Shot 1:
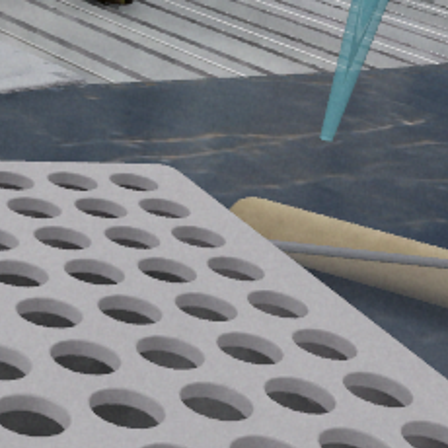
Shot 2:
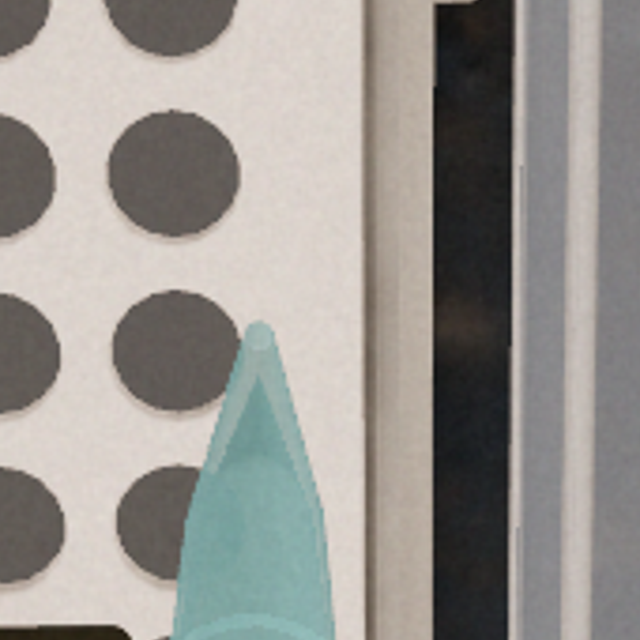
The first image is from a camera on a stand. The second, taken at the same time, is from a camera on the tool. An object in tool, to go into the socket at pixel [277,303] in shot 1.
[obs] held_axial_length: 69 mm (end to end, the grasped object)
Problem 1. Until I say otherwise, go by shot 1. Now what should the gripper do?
Move the object 8 mm towards the camera. Then guide it straight in.
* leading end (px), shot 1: (326, 138)
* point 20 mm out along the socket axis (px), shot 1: (322, 152)
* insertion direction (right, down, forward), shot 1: [-0.15, 0.86, 0.50]
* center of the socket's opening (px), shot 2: (176, 356)
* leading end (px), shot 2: (259, 335)
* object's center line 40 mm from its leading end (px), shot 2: (254, 594)
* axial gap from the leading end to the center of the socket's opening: 20 mm
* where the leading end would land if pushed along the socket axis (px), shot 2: (259, 253)
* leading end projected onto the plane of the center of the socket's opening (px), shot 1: (284, 281)

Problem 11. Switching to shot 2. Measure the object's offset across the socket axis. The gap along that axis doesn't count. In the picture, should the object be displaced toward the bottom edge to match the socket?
Yes

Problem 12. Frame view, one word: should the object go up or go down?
down
